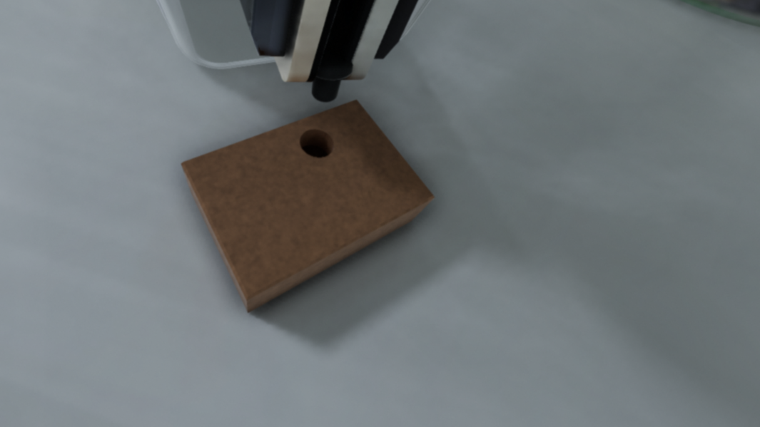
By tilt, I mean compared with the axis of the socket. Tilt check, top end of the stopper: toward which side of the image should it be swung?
Right
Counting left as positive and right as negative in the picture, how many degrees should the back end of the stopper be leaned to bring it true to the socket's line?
-4°
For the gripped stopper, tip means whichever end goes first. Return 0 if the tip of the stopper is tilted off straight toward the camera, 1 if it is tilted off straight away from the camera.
0
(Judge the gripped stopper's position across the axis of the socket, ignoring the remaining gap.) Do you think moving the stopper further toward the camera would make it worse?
No
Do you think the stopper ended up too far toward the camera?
No
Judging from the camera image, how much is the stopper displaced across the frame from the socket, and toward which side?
1.2 mm toward the left
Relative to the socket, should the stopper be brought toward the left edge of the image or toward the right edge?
It should be brought toward the right edge.
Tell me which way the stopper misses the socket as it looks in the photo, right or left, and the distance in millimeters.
Left, 1.2 millimeters
